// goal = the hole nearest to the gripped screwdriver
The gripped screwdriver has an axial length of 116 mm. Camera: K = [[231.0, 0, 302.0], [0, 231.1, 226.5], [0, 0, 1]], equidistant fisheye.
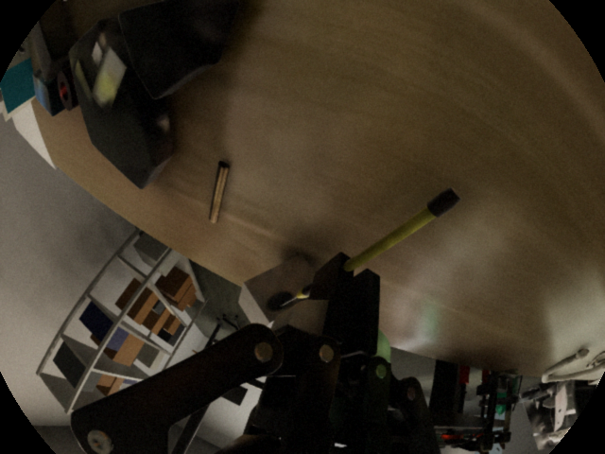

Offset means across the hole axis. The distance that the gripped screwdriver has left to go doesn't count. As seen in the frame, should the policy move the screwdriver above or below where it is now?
Above

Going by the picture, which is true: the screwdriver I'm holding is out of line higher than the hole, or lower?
lower

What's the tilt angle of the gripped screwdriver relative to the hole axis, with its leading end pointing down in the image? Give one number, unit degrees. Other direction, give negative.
-1.1

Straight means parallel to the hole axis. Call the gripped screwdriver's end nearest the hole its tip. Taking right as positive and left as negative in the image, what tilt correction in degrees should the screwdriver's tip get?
12.3°

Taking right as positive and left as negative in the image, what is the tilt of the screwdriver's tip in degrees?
-12.3°

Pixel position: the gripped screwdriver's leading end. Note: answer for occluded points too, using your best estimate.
(279, 306)

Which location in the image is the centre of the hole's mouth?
(280, 301)

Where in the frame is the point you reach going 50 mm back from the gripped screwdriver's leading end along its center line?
(327, 279)

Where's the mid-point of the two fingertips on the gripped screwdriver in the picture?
(346, 273)

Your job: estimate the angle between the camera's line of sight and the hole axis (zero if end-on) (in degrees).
22.8°

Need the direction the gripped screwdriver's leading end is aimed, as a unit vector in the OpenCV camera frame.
[-0.51, 0.51, 0.69]

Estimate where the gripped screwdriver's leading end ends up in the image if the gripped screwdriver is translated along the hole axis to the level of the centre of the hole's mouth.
(277, 309)

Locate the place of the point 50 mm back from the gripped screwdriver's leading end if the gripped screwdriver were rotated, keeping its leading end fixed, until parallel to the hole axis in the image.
(306, 273)
